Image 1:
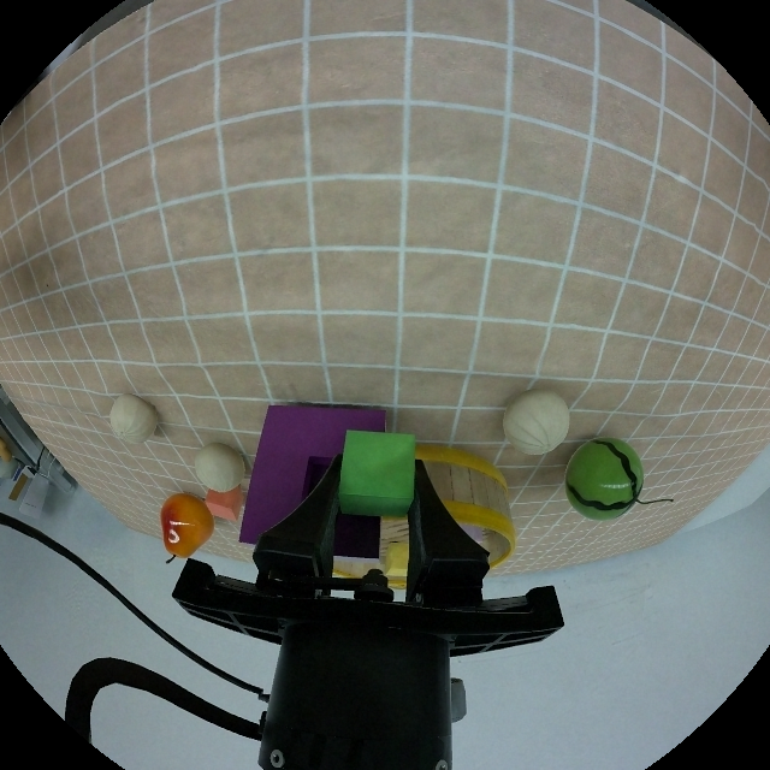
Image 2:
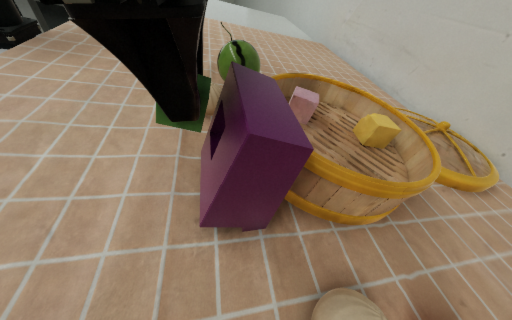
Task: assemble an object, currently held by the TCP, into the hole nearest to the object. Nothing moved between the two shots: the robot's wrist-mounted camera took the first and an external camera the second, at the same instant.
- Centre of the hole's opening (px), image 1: (333, 485)
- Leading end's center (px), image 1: (376, 487)
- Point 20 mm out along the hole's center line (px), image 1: (328, 473)
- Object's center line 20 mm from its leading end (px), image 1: (377, 474)
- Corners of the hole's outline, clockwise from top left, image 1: (307, 455), (366, 459), (362, 516), (299, 510)
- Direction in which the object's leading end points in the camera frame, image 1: [-0.07, 0.63, 0.78]
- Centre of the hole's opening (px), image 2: (216, 129)
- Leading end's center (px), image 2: (206, 105)
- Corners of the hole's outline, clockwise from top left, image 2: (222, 97), (225, 126), (210, 162), (210, 131)
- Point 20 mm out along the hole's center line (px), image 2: (189, 123)
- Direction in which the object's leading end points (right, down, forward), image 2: [0.92, 0.18, 0.35]
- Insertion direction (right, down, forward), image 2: [0.89, 0.16, 0.43]
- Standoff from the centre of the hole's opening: 8 mm
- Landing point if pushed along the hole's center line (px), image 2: (216, 108)
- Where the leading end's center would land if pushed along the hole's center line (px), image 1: (376, 492)
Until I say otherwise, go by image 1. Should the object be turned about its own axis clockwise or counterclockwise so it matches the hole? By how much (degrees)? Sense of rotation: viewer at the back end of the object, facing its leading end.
0.2 deg clockwise
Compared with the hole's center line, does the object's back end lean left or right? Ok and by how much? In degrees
4.9 deg right
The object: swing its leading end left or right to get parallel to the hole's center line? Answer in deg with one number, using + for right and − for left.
4.9
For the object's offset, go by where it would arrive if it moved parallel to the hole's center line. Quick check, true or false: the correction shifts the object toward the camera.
False
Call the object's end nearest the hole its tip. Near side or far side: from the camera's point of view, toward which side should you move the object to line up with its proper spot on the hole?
Far side
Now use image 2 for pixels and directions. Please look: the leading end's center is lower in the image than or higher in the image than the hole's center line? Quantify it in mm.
16 mm higher
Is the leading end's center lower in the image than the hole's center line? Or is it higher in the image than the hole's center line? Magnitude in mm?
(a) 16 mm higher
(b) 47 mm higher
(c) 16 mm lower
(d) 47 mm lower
a
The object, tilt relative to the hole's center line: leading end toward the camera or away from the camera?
Toward
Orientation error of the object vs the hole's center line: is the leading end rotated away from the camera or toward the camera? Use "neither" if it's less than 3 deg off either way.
Toward
